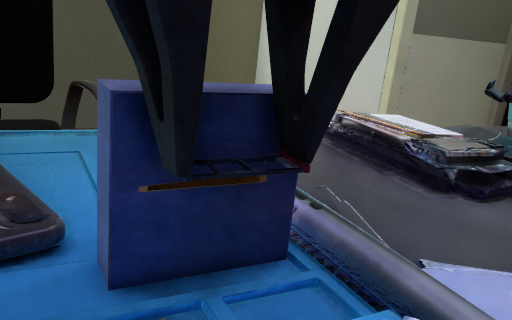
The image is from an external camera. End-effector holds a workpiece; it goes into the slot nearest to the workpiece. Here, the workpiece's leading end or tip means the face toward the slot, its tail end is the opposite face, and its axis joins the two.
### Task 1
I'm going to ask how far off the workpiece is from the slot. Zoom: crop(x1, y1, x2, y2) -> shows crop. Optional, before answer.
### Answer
crop(90, 10, 340, 260)
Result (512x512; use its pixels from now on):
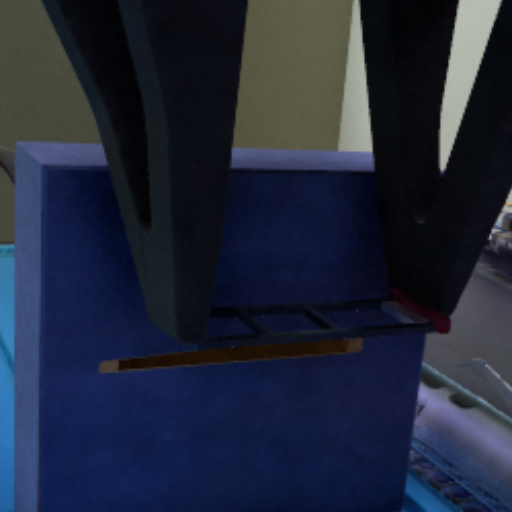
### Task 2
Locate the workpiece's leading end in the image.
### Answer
(288, 300)
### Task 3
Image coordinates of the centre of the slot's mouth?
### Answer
(240, 350)
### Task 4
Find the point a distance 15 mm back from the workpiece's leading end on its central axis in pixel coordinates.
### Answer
(331, 331)
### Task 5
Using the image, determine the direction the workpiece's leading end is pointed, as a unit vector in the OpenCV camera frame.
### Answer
[-0.46, -0.31, 0.83]
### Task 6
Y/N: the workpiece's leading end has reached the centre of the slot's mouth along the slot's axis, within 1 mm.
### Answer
no
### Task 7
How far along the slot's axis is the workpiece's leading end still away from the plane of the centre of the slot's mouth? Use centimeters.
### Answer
1.07 cm
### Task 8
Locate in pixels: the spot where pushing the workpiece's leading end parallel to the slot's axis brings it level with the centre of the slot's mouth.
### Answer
(262, 281)
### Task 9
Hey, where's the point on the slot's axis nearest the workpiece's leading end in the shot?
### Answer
(265, 373)
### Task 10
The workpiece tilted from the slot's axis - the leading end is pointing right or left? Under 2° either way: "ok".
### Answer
ok
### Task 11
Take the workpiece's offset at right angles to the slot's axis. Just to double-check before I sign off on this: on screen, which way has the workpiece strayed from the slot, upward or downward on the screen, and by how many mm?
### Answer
Upward, 11.7 mm
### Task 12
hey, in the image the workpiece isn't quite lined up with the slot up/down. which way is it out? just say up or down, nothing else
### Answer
up
